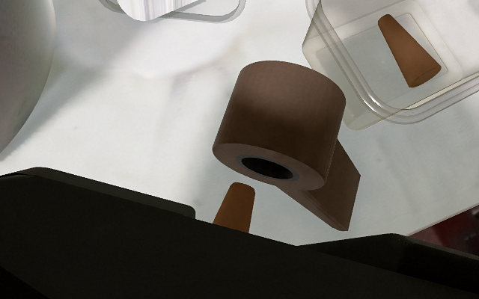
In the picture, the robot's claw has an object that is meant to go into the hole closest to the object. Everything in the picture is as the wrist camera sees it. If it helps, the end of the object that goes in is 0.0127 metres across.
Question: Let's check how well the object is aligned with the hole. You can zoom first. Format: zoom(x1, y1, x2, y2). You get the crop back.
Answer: zoom(180, 90, 320, 230)
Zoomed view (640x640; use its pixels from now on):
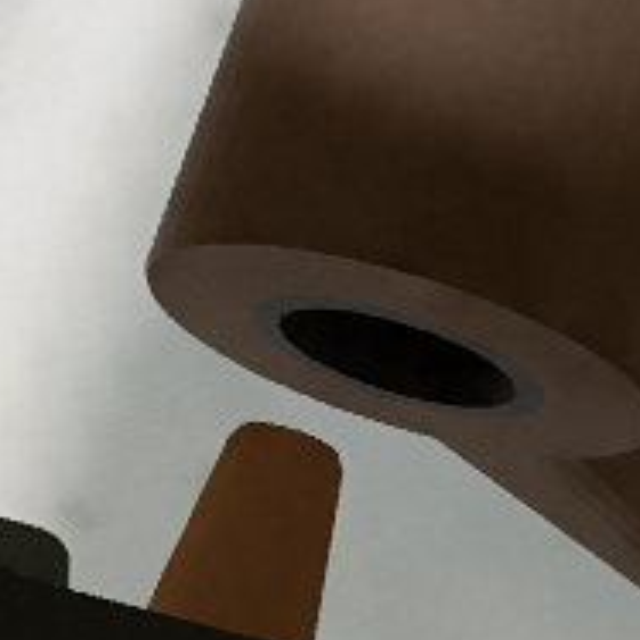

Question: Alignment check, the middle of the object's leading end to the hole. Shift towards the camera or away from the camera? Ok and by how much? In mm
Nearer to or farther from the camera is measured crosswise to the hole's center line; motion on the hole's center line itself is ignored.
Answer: Away, 5.2 mm

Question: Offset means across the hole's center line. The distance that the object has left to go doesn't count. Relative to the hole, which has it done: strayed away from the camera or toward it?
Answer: toward

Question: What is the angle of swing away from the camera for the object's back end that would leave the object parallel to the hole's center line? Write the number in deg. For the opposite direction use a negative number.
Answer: 2

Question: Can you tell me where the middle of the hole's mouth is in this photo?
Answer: [396, 359]

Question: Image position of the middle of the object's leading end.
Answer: [291, 437]

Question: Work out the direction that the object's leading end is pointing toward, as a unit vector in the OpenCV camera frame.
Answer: [0.30, -0.89, 0.34]

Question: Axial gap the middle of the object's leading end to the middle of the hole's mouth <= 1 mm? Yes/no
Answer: No

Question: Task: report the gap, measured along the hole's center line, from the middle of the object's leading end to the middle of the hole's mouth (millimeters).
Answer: 8.7 mm

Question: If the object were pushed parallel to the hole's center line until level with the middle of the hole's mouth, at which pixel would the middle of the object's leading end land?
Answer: [330, 315]

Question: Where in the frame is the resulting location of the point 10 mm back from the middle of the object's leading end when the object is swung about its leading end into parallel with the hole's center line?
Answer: [242, 584]
